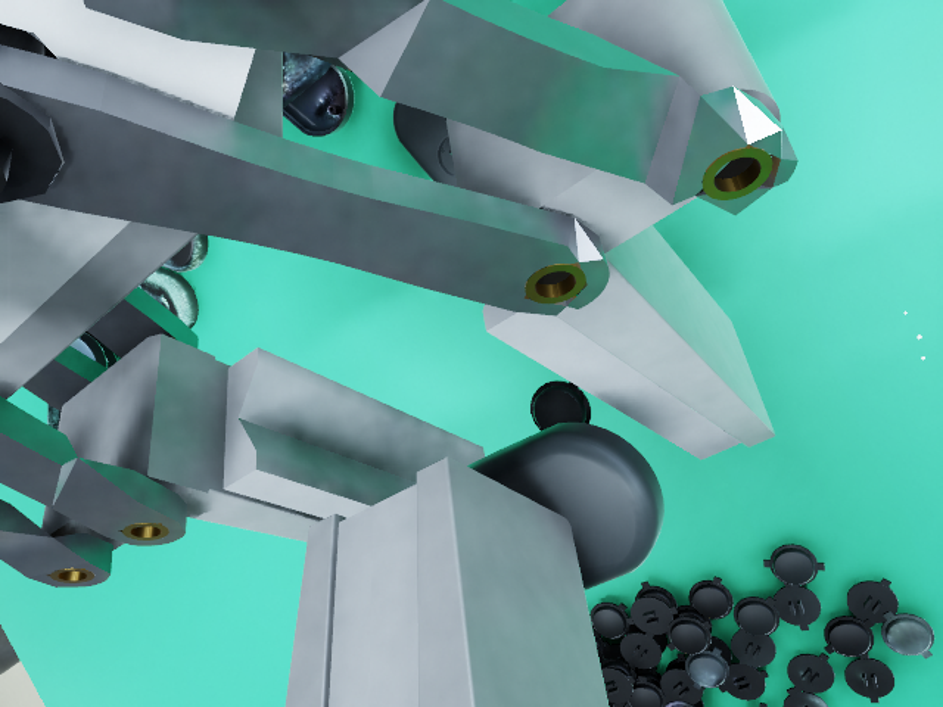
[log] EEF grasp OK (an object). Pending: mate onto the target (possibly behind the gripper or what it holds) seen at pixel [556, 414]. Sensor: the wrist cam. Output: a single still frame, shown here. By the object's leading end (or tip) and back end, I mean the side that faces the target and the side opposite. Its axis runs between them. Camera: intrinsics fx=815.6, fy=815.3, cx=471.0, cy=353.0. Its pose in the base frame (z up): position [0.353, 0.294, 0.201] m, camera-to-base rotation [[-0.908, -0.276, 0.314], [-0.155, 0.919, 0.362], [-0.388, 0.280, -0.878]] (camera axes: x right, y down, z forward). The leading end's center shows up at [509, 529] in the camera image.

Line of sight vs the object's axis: 36.2°
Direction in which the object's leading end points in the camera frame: [0.42, -0.27, 0.87]
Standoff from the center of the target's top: 39.9 mm
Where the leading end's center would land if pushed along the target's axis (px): [586, 425]
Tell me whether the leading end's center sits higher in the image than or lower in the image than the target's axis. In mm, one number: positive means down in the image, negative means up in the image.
1.2
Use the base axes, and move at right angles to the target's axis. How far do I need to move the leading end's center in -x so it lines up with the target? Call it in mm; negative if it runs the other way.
-5.7
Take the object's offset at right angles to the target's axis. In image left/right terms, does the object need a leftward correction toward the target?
Yes
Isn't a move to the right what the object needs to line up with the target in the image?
No
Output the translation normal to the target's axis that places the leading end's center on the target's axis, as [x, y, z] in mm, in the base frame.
[5.7, -0.3, 0.0]
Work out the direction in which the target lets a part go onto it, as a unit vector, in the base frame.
[0.00, 0.00, -1.00]
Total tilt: 2.1°
